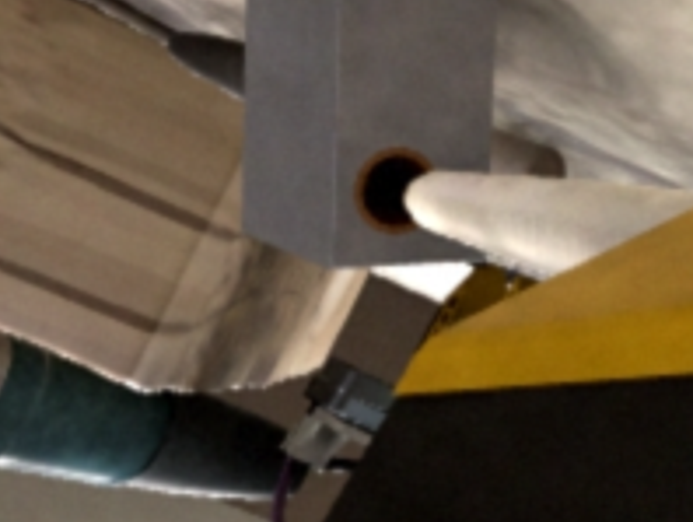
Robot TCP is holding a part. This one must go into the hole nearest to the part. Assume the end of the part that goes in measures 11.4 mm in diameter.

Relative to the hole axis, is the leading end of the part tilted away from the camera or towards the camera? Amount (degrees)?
towards, 1.3°
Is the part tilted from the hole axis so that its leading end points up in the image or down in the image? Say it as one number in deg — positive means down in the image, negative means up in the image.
1.1
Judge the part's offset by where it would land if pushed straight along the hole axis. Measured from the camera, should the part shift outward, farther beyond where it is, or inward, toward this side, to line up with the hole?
Outward
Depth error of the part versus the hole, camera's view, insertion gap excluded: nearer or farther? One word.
nearer
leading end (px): x=422, y=196
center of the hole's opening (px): x=397, y=191
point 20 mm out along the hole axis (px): x=453, y=206
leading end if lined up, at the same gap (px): x=445, y=204
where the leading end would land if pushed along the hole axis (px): x=375, y=184
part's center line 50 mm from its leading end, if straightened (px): x=604, y=246
